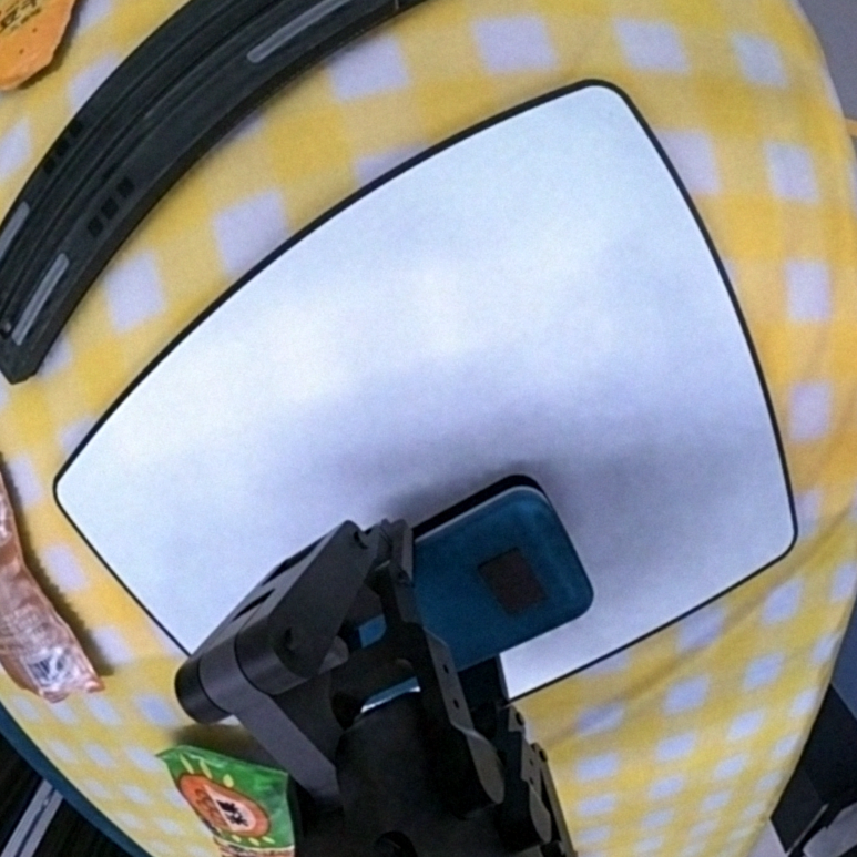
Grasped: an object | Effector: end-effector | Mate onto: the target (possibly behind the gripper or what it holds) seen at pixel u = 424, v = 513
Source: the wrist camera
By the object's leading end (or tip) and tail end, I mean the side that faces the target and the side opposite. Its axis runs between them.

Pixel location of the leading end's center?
(432, 586)

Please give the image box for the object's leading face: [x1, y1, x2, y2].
[285, 462, 587, 676]

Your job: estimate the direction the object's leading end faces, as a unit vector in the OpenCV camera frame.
[0.03, -0.49, 0.87]

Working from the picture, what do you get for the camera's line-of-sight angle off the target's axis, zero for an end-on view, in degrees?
25 degrees

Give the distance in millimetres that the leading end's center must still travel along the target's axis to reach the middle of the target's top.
11.1 mm

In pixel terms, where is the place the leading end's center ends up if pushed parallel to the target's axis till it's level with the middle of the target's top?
(433, 572)

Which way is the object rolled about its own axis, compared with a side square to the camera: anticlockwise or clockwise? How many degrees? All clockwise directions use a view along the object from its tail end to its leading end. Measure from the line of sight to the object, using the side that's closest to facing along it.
anticlockwise, 34 degrees

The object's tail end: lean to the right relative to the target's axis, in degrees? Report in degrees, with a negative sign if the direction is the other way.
-1

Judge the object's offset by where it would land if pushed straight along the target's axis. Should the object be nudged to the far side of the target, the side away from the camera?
No

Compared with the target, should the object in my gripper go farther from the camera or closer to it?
It should go closer to the camera.

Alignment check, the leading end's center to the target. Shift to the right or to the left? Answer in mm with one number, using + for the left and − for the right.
4.5

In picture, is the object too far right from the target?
Yes

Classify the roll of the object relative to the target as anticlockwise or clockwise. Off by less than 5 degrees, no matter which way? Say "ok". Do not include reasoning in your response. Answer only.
ok

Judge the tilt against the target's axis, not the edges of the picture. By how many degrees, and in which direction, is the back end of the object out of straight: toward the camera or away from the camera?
2°, away from the camera
